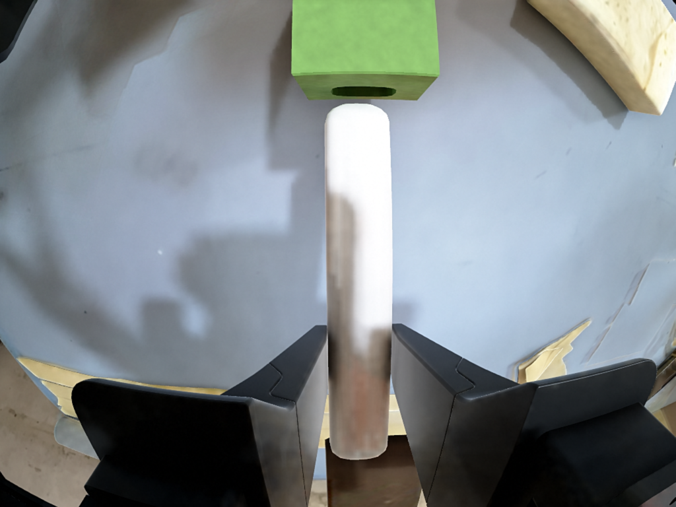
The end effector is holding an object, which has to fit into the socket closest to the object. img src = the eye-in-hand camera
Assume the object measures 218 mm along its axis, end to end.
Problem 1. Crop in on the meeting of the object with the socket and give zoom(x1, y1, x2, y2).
zoom(170, 0, 480, 310)
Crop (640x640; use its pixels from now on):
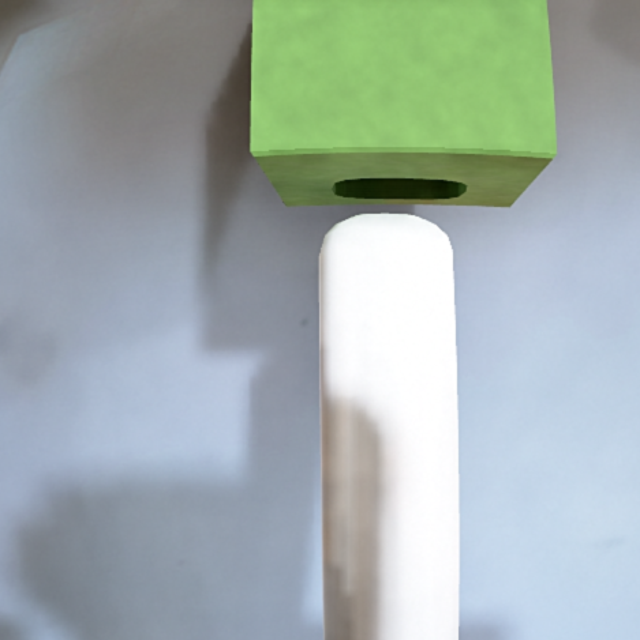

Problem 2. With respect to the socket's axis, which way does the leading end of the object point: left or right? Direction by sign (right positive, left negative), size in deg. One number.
-1

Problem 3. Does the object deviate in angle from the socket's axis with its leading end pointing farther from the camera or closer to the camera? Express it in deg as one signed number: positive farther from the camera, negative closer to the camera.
+11

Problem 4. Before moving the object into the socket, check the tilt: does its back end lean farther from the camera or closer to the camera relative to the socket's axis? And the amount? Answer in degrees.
closer, 11°
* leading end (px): (384, 217)
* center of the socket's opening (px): (399, 189)
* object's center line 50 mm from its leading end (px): (389, 545)
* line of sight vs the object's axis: 68°
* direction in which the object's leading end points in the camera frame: [-0.01, -1.00, -0.05]
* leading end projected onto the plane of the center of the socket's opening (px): (384, 188)
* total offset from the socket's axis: 0.0024 m
